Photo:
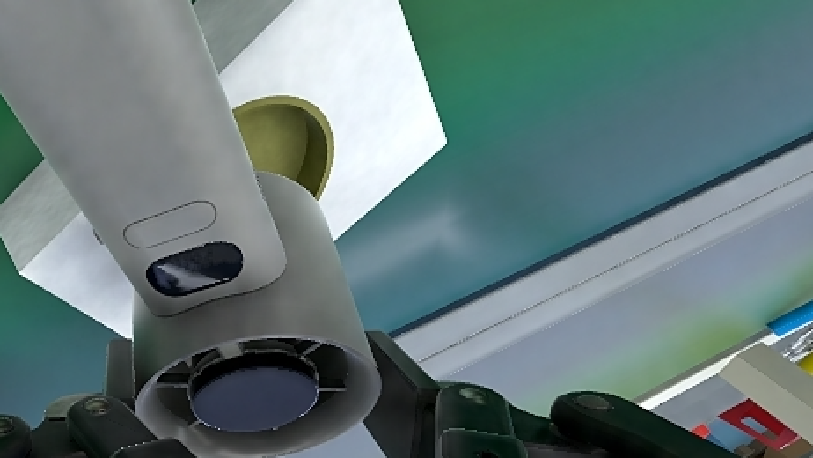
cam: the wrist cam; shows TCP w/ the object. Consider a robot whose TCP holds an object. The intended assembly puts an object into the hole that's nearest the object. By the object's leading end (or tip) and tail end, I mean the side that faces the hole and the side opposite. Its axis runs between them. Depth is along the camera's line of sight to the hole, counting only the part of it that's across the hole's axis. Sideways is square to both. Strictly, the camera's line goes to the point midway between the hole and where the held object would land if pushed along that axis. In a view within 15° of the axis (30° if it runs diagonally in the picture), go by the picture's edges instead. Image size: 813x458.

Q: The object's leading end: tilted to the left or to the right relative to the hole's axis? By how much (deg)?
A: 21° right

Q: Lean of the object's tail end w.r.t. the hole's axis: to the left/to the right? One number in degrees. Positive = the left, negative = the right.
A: +21

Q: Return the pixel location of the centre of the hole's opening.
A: x=246, y=194

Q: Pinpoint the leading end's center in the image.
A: x=227, y=244

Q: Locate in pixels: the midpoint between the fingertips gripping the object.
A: x=241, y=362

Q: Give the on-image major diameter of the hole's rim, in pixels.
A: 198

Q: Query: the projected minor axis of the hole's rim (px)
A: 126

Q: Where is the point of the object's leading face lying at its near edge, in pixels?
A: x=177, y=184

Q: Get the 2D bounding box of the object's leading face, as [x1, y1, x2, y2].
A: [131, 167, 325, 305]

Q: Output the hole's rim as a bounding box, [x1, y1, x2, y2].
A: [160, 103, 327, 269]

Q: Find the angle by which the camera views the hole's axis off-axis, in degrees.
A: 49

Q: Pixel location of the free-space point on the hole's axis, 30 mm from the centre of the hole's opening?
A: x=303, y=253

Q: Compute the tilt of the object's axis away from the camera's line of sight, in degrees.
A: 46

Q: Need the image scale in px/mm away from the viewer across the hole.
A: 2.2

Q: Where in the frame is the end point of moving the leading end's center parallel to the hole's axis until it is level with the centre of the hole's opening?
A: x=202, y=215
